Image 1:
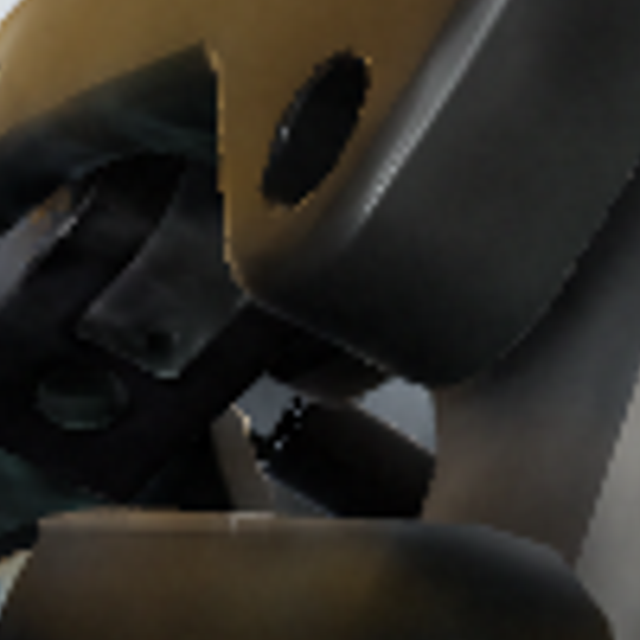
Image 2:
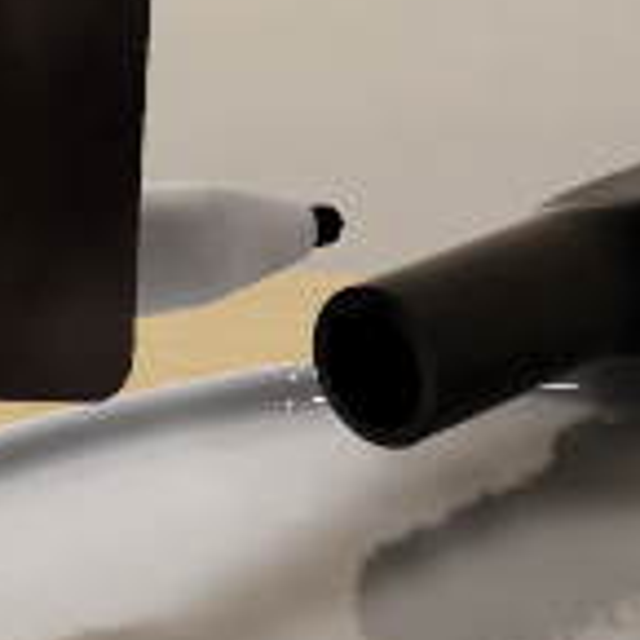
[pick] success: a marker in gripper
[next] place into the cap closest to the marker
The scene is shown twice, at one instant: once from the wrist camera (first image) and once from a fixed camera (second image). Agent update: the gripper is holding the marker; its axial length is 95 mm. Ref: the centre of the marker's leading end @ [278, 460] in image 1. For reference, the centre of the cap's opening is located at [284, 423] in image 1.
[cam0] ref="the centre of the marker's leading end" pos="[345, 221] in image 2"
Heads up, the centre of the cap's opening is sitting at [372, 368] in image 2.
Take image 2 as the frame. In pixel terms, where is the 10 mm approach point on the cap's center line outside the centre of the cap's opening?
[253, 418]
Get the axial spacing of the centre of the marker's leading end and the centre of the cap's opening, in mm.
0.0 mm
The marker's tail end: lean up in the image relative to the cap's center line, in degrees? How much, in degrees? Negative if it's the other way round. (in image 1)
-2
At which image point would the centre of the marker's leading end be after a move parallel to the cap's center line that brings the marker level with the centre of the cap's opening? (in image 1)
[278, 460]
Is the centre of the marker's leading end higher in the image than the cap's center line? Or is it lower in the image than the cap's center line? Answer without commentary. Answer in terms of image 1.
lower
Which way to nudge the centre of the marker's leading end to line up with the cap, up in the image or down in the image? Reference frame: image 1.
up
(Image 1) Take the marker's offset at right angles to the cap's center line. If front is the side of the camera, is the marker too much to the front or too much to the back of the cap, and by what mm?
Too much to the front, 8.2 mm.
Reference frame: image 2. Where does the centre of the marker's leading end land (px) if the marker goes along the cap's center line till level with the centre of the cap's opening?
[345, 221]
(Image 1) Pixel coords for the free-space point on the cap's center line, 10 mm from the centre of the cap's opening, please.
[188, 364]
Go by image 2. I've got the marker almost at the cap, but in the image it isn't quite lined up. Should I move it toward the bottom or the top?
bottom
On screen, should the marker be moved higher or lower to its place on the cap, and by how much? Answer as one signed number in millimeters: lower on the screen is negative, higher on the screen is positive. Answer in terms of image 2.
-8.4 mm
